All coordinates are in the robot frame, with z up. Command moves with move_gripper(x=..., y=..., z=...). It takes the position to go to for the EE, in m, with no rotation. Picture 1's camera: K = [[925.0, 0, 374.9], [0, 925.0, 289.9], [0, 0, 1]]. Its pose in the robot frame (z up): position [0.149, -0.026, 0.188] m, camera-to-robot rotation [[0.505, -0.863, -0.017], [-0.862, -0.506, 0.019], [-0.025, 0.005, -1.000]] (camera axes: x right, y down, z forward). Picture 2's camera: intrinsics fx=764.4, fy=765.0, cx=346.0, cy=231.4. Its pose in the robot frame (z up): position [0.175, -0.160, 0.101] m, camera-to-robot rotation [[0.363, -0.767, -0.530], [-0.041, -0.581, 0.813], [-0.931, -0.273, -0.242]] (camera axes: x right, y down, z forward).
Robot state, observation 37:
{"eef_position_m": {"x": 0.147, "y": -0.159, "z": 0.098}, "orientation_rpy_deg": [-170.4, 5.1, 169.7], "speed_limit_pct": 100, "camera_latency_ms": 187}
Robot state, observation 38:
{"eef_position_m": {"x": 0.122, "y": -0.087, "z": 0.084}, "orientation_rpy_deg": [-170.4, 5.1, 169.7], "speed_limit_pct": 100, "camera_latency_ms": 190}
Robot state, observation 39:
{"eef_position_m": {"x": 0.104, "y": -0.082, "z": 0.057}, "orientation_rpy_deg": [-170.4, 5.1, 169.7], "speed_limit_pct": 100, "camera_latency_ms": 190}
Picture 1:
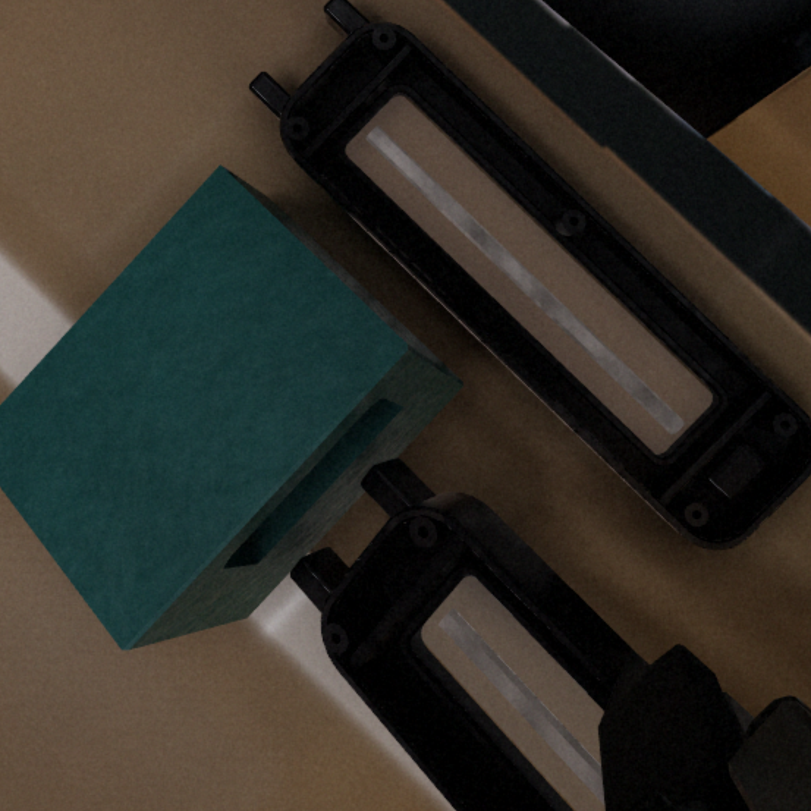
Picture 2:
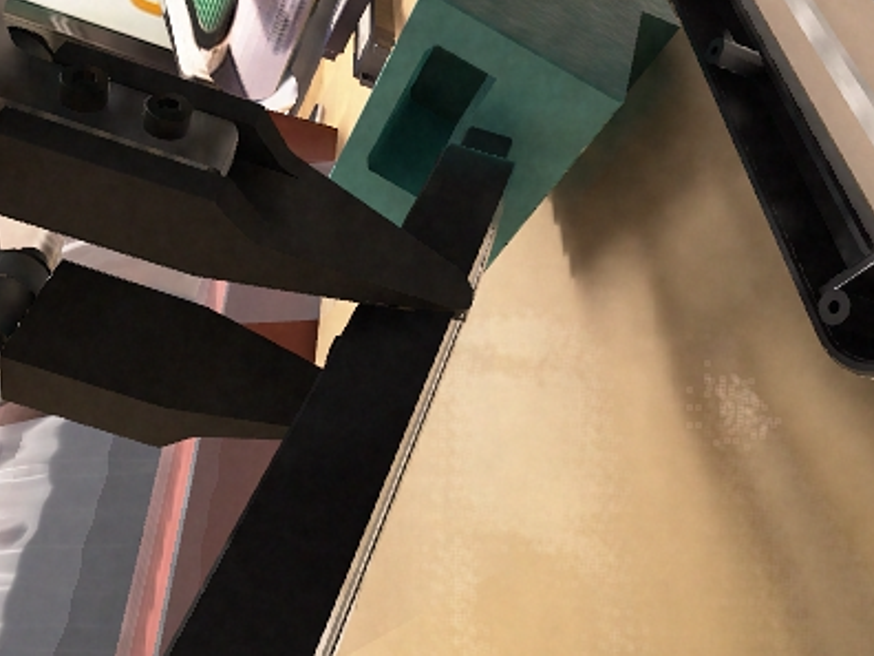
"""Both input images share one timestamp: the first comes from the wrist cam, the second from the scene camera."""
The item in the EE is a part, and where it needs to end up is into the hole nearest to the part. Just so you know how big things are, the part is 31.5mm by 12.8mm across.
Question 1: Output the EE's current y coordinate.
-0.082
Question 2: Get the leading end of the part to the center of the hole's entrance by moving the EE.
move_gripper(x=0.109, y=-0.076, z=0.070)
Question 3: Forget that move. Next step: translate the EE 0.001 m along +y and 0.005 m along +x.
move_gripper(x=0.109, y=-0.081, z=0.057)
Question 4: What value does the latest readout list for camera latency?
190 ms
